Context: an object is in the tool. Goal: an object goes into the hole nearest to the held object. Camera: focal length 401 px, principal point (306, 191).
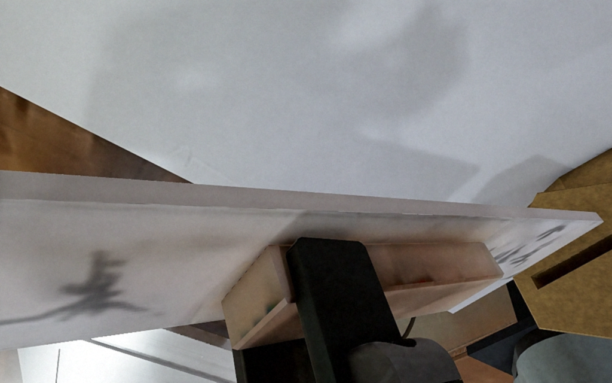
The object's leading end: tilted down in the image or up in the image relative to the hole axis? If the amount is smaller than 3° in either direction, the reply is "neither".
up
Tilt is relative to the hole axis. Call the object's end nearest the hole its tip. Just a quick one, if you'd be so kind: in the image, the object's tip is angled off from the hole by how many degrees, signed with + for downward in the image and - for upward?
-8°
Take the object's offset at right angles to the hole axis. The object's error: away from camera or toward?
Toward the camera.
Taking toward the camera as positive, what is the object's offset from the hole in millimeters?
2 mm
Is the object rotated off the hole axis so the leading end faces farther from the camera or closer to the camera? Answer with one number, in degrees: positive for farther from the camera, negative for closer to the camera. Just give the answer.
10
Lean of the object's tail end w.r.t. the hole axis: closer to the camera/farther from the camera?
closer
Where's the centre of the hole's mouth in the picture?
(579, 257)
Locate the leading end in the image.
(549, 248)
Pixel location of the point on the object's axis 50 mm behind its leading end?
(502, 250)
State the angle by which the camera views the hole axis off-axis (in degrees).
28°
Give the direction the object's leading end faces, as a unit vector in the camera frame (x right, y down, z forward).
[0.80, 0.06, 0.60]
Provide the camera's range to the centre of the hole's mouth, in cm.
28.3 cm
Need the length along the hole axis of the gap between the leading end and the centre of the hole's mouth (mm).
33 mm
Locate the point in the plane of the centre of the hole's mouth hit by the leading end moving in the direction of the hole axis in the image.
(583, 257)
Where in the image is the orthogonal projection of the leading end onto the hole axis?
(545, 248)
